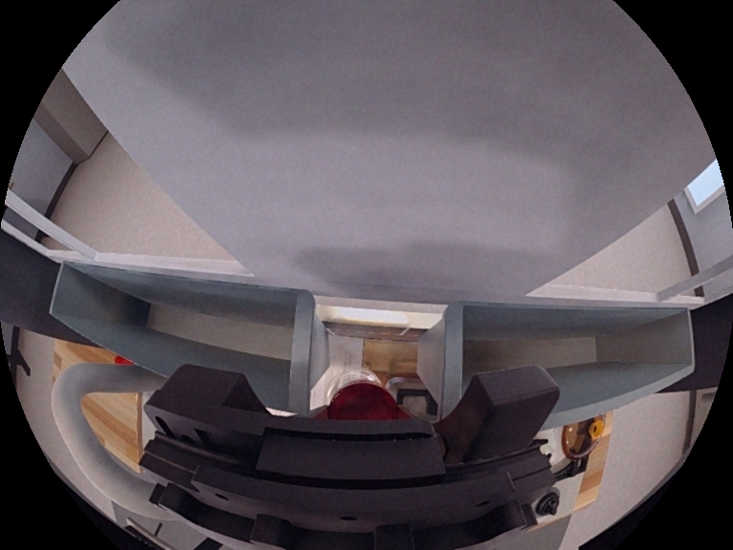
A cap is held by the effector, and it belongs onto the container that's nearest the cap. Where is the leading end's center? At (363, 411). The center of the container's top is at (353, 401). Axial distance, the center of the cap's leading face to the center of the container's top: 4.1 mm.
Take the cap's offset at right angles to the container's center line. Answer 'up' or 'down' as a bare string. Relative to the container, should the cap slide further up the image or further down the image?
up
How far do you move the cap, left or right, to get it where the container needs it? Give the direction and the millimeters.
6.7 mm left
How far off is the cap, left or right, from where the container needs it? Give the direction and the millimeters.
6.7 mm right
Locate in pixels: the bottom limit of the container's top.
(353, 426)
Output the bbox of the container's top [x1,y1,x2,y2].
[326, 374, 380, 426]
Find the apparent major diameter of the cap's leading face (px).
68 px
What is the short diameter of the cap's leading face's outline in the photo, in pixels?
62 px
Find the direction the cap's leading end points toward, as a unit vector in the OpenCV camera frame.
[0.00, 0.29, 0.96]
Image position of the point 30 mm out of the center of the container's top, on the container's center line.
(350, 408)
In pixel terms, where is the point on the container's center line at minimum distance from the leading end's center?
(353, 402)
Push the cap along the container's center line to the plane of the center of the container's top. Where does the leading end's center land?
(363, 410)
